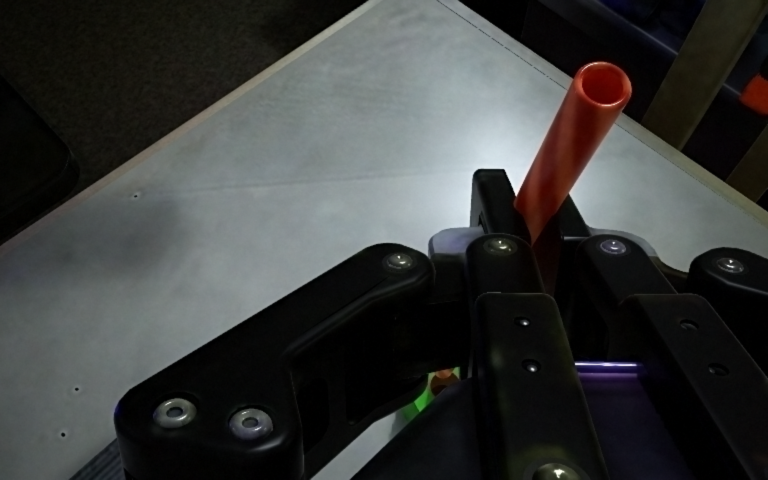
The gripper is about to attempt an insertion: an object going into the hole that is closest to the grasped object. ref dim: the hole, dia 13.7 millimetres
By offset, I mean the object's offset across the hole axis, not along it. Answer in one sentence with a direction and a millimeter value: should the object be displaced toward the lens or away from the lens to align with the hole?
It should be displaced 5.3 mm toward the lens.

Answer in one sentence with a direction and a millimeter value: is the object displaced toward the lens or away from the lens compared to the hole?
It is displaced 5.3 mm away from the lens.

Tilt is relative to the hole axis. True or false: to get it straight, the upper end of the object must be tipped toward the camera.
False

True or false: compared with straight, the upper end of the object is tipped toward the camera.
True

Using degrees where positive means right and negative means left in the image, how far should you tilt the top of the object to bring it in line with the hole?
-4°

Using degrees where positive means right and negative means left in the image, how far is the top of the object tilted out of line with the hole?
4°

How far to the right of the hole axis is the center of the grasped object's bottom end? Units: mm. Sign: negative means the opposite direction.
-2.8
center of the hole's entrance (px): (445, 386)
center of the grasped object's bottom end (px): (442, 368)
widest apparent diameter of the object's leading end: 20 px
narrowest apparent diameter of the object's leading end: 19 px
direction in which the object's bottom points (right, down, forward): [-0.03, 0.35, 0.94]
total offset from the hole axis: 5.9 mm
